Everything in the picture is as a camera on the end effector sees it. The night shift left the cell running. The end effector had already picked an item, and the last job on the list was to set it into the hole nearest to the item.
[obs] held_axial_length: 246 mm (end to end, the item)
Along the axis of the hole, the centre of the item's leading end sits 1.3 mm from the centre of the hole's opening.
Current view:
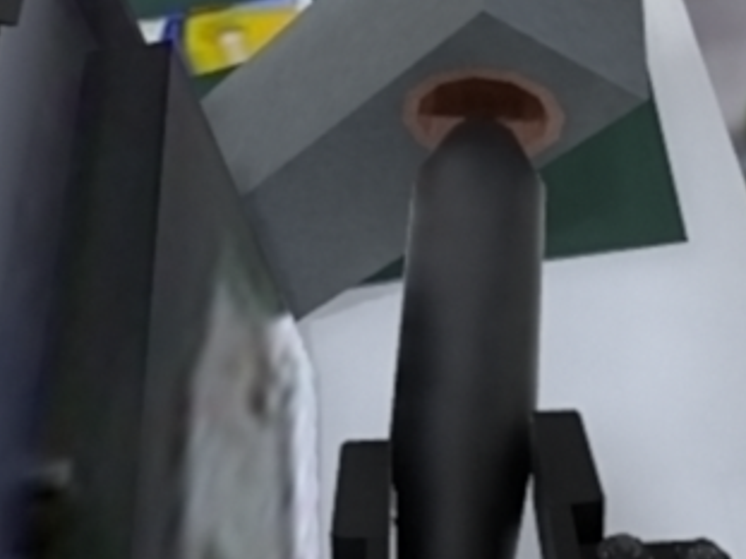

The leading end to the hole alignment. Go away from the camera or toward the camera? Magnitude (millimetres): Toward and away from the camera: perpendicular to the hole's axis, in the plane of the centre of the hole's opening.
toward, 5.4 mm
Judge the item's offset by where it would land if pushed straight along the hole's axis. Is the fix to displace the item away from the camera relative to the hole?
No
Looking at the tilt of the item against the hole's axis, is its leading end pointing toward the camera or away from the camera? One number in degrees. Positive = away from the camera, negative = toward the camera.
0
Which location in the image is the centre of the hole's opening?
x=482, y=117
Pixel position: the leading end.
x=481, y=140
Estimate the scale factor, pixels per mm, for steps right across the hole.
5.5
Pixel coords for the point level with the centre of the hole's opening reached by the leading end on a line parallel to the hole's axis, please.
x=481, y=134
